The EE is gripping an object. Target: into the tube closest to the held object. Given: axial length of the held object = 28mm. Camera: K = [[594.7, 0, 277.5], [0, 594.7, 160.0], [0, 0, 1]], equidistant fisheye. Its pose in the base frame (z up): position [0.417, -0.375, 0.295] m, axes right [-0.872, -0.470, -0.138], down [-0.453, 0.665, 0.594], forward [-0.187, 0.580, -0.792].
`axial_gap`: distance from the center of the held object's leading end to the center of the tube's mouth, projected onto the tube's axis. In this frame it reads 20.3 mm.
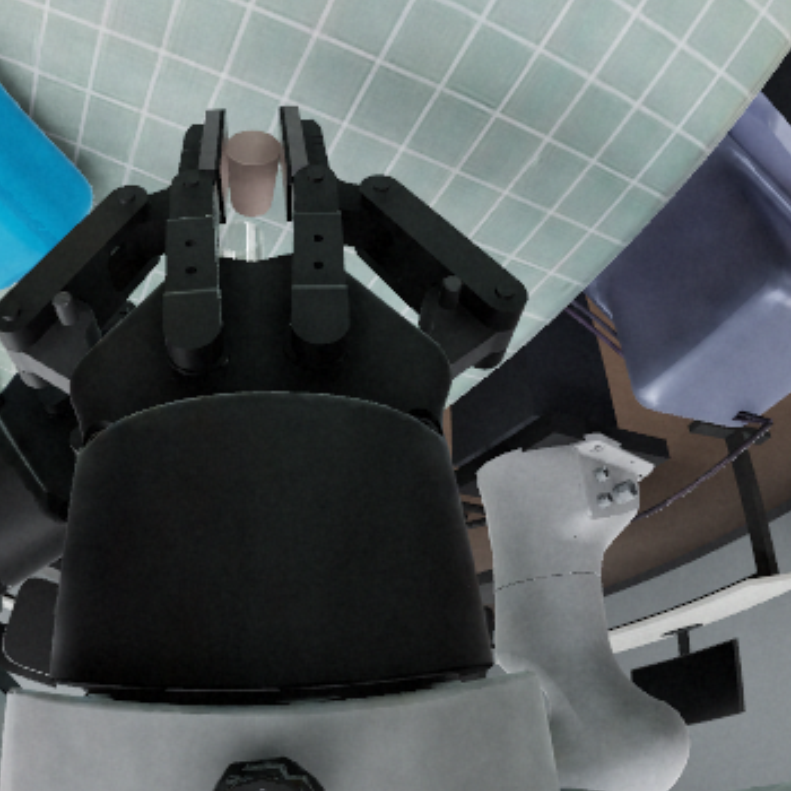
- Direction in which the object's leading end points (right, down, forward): [-0.05, 0.76, 0.65]
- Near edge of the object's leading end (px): [252, 218]
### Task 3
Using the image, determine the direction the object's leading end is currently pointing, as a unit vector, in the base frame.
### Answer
[-0.42, 0.91, -0.06]
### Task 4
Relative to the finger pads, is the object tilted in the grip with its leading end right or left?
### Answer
Left
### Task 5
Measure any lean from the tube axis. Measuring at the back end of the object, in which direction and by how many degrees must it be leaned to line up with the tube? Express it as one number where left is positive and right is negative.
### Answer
+3°
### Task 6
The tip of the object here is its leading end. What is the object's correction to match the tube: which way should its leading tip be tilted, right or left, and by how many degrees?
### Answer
Right, 3 degrees
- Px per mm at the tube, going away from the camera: 1.7
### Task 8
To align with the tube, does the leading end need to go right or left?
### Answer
Left
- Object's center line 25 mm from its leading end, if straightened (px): [248, 149]
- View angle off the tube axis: 46 degrees
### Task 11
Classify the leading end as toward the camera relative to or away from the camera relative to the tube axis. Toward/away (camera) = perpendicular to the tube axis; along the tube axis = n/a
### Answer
Toward
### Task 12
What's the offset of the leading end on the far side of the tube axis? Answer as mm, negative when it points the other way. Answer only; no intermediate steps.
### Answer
-4
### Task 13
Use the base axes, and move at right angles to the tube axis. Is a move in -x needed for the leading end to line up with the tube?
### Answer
No
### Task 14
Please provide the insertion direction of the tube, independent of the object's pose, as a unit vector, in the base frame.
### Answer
[-0.48, 0.88, -0.01]
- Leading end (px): [251, 203]
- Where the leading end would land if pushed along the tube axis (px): [253, 241]
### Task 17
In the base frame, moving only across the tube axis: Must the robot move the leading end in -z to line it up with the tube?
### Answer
Yes
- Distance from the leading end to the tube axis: 7 mm
